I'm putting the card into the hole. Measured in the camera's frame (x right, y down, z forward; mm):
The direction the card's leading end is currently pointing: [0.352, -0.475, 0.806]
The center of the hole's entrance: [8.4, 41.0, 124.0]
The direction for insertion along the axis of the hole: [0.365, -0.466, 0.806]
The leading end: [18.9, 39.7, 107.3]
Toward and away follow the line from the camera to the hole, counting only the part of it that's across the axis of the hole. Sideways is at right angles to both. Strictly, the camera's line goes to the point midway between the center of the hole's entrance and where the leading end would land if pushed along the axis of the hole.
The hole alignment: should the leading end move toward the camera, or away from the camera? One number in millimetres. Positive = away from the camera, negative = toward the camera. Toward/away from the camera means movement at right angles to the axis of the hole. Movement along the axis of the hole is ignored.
11.9

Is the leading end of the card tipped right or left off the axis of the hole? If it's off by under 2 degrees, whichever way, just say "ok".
ok

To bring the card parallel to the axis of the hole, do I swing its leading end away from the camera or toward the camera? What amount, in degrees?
0.3 degrees away

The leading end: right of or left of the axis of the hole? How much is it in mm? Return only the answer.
12.9 mm right
